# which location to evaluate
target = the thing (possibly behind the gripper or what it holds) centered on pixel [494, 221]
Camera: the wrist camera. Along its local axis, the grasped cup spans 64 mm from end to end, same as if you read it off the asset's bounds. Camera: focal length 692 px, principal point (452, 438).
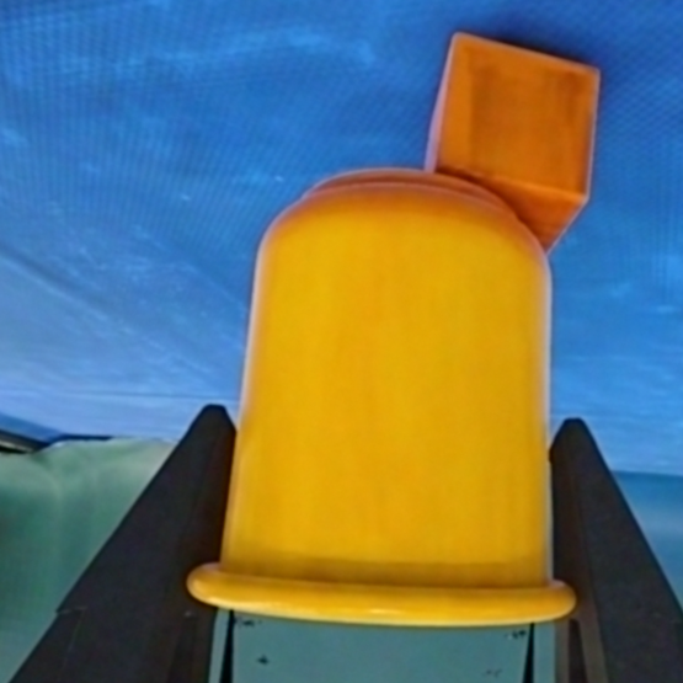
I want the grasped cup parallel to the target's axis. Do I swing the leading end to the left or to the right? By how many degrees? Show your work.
Leading end at (409, 225)
50 mm back along its center line: (391, 513)
If it were straight, that would be at (368, 510)
The difference has a component of 22.3 px to the right
At about 6.2 px/mm, that's 22.3 / 6.2 = 3.6 mm
Its rear end leans asin(3.6 / 50) = 4° that way, so its leading end points to the left
Answer: 4° right
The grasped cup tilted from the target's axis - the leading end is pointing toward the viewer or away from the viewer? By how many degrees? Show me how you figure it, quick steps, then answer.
If it were straight, the grasped cup would be seen about 62° from end-on
It's seen about 65° from end-on
Its rear end leans 65 - 62 = 3° away from the viewer, so its leading end points toward the viewer
Answer: 3° toward
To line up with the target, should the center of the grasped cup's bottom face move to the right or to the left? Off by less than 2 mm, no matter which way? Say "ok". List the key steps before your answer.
Leading end at (409, 225), target at (494, 221)
Gap along the axis ≈ 3.0 mm
Pushed straight on, it lands at (412, 209)
Its miss has a component of 83.3 px to the left
Scale that way ≈ 5.71 px/mm
Offset = 83.3 / 5.71 = 14.6 mm
Answer: right
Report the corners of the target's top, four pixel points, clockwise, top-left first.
(434, 165), (591, 200), (542, 265), (413, 239)
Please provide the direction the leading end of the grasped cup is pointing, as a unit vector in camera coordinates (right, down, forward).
[0.05, -0.99, 0.14]
